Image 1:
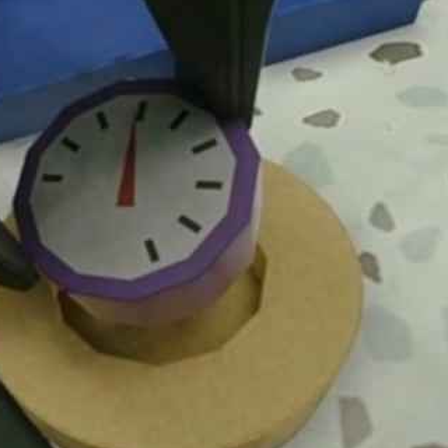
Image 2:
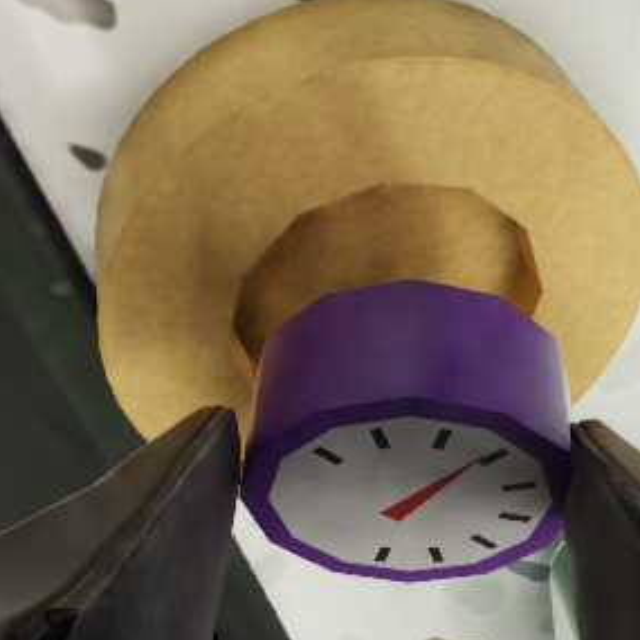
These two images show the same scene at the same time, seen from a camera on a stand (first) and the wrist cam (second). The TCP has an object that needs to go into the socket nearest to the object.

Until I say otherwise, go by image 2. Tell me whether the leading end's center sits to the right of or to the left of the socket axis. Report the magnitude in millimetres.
Left, 0.6 mm
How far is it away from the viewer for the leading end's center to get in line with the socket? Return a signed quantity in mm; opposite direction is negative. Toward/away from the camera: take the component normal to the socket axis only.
0.5
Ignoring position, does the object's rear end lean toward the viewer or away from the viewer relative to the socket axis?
Away
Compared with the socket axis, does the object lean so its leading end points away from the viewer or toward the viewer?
Toward
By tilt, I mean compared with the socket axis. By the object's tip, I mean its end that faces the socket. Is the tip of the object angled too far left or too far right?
Too far right
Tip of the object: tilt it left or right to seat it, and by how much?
Left by 16°
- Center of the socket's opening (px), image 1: [153, 267]
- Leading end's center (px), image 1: [146, 224]
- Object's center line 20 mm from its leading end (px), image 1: [125, 181]
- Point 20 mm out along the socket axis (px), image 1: [149, 214]
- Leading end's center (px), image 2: [410, 385]
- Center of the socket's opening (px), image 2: [389, 317]
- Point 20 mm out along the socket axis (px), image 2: [420, 402]
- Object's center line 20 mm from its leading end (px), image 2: [410, 501]
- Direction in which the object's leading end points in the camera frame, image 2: [0.02, -0.72, 0.69]
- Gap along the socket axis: 16.6 mm
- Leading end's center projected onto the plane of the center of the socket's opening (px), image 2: [385, 316]
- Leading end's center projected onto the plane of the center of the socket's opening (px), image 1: [150, 267]
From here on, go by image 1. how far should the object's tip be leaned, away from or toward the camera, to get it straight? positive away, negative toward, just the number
-14°
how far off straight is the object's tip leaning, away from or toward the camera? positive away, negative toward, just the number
+14°
